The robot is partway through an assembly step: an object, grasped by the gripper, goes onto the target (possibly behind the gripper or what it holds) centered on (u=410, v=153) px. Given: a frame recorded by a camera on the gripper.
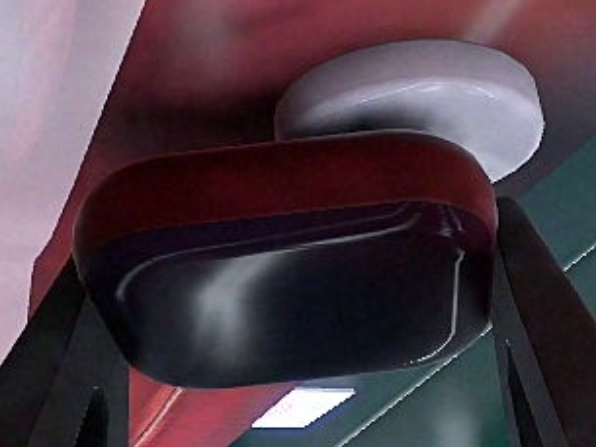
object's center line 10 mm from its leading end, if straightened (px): (297, 307)
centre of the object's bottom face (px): (291, 220)
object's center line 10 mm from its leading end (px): (296, 303)

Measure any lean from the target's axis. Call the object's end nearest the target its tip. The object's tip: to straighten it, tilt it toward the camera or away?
Toward, by 7°.

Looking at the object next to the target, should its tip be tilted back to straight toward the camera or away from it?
Its tip should be tilted back toward the camera.

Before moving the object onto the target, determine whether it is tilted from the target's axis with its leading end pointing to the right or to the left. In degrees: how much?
0 degrees
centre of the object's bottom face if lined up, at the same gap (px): (415, 185)

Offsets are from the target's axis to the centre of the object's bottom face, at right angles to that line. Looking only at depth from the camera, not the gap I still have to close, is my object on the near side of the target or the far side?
It's on the far side.

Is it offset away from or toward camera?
Away
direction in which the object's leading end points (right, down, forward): [-0.07, -0.73, 0.69]
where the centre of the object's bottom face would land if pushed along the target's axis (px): (289, 188)
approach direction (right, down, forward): [-0.07, -0.81, 0.59]

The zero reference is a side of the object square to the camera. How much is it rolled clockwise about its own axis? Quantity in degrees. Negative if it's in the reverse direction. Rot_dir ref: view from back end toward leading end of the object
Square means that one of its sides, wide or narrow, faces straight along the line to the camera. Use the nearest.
-5
